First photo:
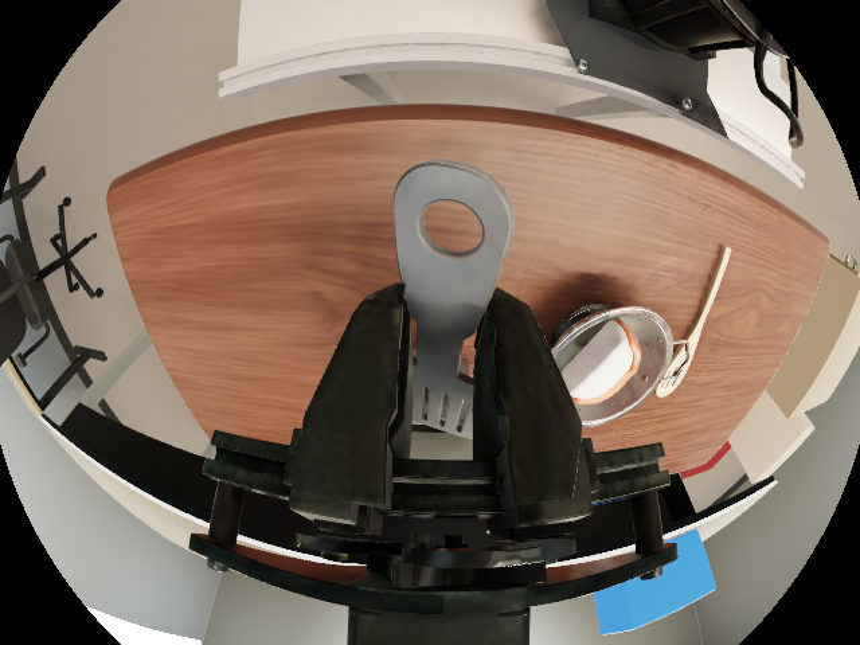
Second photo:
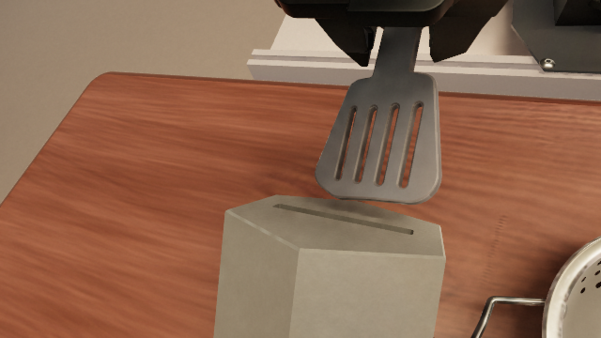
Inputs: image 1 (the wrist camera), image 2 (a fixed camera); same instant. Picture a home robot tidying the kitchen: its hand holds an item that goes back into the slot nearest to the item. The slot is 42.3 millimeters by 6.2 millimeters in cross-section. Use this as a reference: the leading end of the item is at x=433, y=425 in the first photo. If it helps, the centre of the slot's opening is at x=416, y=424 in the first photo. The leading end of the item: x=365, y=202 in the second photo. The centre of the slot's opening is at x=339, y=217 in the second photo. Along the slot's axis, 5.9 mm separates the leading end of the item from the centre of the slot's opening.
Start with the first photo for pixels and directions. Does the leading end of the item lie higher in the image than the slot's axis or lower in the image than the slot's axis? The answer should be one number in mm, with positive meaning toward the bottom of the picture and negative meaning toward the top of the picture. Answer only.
+1
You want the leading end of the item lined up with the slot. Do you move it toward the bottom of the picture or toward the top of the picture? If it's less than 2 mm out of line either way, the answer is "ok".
ok
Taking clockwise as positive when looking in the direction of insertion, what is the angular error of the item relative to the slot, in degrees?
20°
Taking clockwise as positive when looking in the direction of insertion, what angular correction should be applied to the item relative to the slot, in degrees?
-20°
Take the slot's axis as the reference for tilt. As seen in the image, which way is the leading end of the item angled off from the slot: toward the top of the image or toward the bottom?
bottom
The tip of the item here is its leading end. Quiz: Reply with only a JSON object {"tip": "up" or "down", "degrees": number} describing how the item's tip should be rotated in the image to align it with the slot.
{"tip": "up", "degrees": 19}
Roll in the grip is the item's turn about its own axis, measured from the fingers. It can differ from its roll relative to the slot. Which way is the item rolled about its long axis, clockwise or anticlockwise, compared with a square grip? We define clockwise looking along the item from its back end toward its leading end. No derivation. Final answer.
Clockwise
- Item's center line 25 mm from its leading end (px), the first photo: x=436, y=394
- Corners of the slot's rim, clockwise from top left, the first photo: x=368, y=414, x=466, y=419, x=466, y=433, x=367, y=428
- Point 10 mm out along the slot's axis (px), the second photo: x=343, y=184
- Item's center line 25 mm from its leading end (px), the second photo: x=382, y=122
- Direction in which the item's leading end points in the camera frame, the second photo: [-0.25, 0.95, -0.20]
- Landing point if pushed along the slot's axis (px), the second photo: x=362, y=222
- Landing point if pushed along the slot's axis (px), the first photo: x=433, y=426
